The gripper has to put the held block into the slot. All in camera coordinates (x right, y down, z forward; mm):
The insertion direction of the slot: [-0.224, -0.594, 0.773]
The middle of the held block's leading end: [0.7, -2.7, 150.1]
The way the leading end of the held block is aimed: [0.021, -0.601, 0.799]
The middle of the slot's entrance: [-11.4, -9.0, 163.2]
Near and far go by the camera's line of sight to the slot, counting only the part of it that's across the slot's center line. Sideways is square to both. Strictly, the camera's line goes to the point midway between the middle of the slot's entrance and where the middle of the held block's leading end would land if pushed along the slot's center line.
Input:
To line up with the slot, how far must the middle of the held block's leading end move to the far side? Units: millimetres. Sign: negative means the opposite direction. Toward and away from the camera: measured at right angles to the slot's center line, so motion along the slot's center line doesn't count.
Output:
1

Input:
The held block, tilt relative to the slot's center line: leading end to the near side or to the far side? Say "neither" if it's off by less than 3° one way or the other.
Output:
Far side

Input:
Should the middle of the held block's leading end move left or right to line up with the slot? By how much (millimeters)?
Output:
9 mm left

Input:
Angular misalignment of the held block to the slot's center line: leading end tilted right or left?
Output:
Right
